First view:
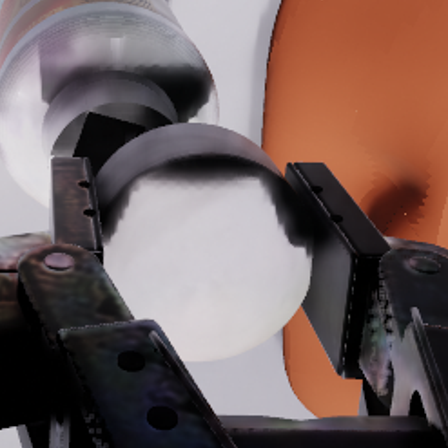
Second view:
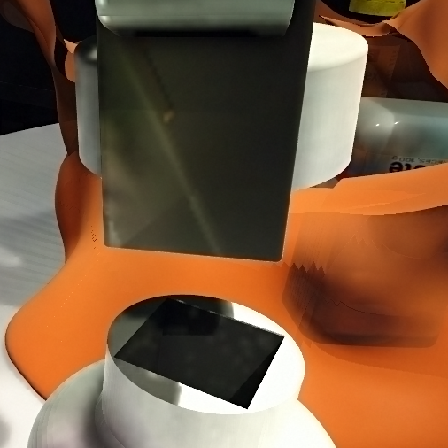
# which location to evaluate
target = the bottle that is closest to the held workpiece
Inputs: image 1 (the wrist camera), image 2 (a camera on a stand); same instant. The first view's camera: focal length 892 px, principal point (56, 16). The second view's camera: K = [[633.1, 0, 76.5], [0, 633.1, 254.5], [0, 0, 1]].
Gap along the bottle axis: 29.6 mm
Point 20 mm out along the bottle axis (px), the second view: (224, 233)
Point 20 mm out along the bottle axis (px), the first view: (131, 214)
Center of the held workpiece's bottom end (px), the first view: (187, 221)

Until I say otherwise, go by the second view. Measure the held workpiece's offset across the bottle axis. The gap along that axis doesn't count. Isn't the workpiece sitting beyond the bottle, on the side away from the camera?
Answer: Yes

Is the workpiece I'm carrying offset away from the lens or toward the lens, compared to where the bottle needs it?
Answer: It's offset away from the lens.
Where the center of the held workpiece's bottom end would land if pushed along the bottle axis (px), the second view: (184, 312)
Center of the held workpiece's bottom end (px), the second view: (209, 146)

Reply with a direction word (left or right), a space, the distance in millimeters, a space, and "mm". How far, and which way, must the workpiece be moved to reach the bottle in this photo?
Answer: right 4.1 mm
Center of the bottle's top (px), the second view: (204, 346)
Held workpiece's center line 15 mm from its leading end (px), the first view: (203, 260)

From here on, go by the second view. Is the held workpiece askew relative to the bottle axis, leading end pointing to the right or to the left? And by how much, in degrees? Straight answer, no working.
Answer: Right, 6 deg

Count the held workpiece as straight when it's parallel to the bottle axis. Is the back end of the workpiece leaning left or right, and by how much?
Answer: Left, 6°
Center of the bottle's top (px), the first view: (118, 166)
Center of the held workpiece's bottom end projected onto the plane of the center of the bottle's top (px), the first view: (160, 149)

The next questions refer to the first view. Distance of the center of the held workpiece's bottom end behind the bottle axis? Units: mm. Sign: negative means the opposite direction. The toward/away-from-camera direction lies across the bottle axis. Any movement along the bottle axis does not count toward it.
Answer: -1.0

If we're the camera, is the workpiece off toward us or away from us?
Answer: toward us
